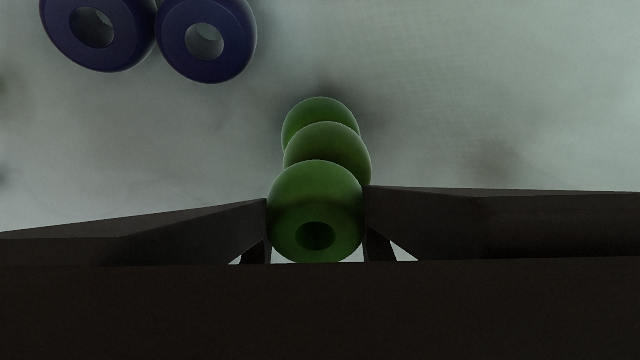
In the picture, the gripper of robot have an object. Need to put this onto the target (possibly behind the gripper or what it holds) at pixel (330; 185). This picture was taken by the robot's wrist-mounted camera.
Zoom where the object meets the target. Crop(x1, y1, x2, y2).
crop(220, 100, 420, 300)
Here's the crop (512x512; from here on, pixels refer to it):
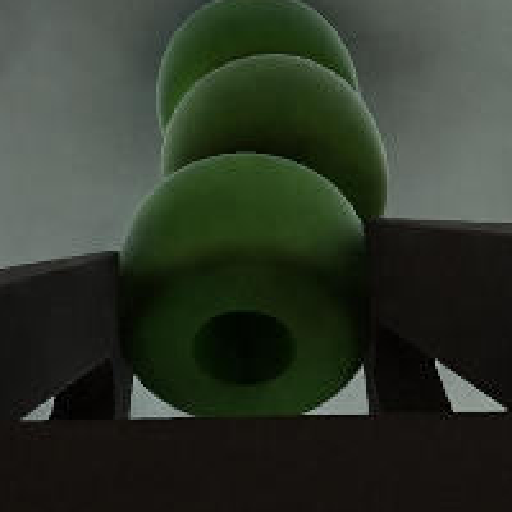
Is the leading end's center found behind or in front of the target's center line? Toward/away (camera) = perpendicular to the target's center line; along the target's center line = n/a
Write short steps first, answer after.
Leading end at (246, 237), target at (282, 218)
Gap along the axis ≈ 3.5 mm
Pushed straight on, it lands at (243, 218)
Its miss has a component of 6.1 px toward the viewer
Scale that way ≈ 6.44 px/mm
Offset = 6.1 / 6.44 = 0.9 mm
So: In front
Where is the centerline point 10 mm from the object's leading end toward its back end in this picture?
(245, 294)
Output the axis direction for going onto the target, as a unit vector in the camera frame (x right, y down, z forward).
[-0.11, -0.61, 0.79]
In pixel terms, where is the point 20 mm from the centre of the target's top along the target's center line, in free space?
(306, 336)
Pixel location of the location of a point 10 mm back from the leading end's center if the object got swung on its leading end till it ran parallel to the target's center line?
(255, 295)
